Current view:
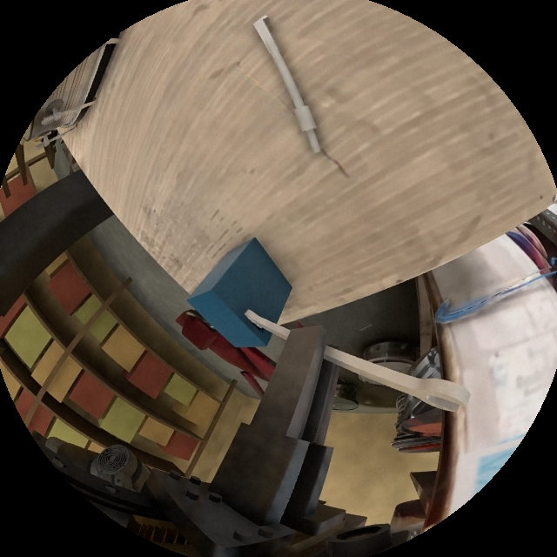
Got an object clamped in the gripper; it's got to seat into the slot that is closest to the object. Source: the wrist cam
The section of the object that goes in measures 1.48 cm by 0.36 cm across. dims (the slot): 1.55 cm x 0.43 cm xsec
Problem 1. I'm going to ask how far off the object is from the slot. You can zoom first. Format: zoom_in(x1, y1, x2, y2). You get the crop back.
zoom_in(220, 250, 330, 360)
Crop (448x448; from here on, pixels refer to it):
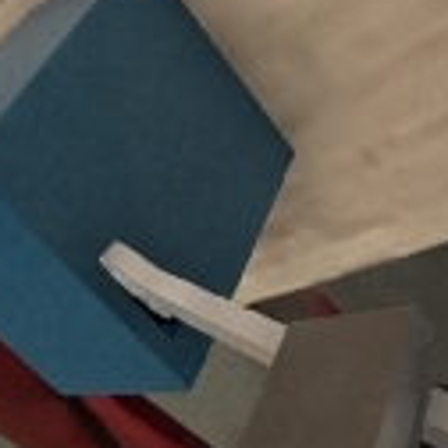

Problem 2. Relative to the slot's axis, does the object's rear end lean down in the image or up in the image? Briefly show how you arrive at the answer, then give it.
Leading end at (122, 270)
30 mm back along its center line: (215, 317)
If it were straight, that would be at (262, 243)
The difference has a component of 64.0 px down in the image
At about 7.01 px/mm, that's 64.0 / 7.01 = 9.1 mm
Its rear end leans asin(9.1 / 30) = 18° that way, so its leading end points up in the image
Answer: Down

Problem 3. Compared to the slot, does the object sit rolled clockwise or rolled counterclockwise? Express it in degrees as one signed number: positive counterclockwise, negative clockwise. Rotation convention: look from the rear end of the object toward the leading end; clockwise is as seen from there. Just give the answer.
2

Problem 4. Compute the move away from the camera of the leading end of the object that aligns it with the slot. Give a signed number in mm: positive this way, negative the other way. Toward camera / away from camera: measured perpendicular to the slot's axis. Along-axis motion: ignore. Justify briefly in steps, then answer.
Leading end at (122, 270), slot at (151, 304)
Gap along the axis ≈ 3.8 mm
Pushed straight in, it lands at (107, 273)
Its miss has a component of 38.5 px towards the camera
Scale that way ≈ 4.13 px/mm
Offset = 38.5 / 4.13 = 9.3 mm
Answer: 9.3

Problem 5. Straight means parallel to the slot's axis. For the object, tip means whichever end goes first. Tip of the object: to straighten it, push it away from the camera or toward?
Toward

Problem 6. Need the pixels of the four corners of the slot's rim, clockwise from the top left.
(130, 268), (181, 321), (172, 340), (119, 286)

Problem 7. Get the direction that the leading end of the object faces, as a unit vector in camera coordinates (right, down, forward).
[-0.55, -0.05, 0.84]

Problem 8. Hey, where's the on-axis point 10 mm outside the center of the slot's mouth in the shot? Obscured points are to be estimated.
(192, 298)
